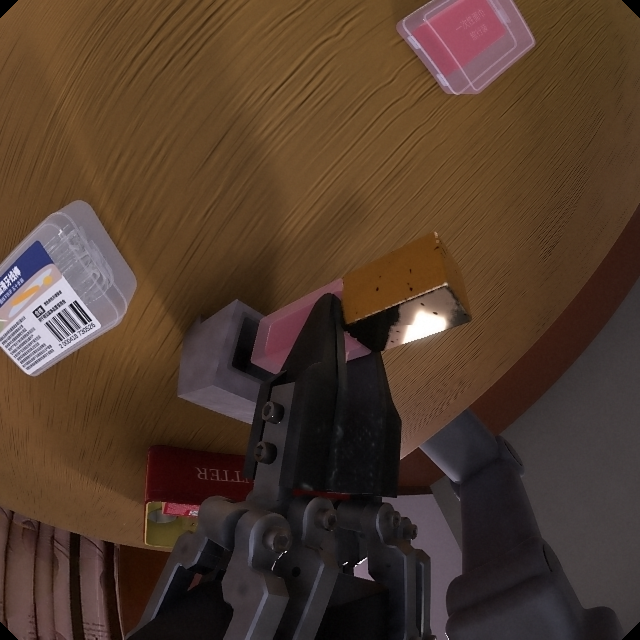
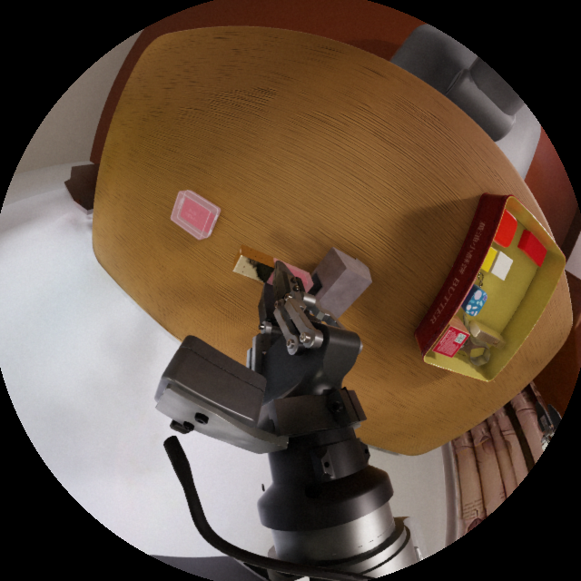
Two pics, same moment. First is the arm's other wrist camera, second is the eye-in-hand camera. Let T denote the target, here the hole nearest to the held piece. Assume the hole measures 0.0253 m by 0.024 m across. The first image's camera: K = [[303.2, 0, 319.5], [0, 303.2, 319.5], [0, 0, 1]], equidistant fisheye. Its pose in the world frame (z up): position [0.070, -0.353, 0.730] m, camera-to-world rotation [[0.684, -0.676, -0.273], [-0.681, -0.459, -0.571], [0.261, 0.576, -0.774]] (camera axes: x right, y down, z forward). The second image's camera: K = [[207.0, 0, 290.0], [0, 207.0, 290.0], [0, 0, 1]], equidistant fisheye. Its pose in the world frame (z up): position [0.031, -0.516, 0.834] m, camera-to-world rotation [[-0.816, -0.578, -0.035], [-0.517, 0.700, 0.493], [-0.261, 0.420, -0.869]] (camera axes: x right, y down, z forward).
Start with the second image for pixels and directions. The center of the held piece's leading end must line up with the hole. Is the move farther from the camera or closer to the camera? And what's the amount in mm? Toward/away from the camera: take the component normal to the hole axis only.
1.5 mm farther
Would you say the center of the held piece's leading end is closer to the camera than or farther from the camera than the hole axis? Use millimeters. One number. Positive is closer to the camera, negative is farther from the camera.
+1.5
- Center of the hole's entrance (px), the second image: [312, 287]
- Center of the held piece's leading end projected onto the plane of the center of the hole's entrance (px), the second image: [313, 287]
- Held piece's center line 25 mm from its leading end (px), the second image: [287, 277]
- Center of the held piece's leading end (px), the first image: [272, 349]
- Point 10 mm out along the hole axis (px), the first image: [273, 345]
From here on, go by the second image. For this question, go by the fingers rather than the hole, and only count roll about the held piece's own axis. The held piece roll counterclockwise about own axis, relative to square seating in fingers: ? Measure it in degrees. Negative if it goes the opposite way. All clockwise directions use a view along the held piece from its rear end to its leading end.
0
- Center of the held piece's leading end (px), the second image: [306, 284]
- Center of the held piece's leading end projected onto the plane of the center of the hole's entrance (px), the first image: [259, 354]
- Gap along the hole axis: 9.4 mm
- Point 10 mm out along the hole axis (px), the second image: [305, 284]
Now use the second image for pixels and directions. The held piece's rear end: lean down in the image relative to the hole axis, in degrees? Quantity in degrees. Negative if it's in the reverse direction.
-1
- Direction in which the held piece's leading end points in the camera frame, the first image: [-0.73, 0.32, 0.61]
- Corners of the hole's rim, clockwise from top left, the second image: [316, 272], [322, 286], [309, 302], [304, 287]
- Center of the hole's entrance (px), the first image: [259, 351]
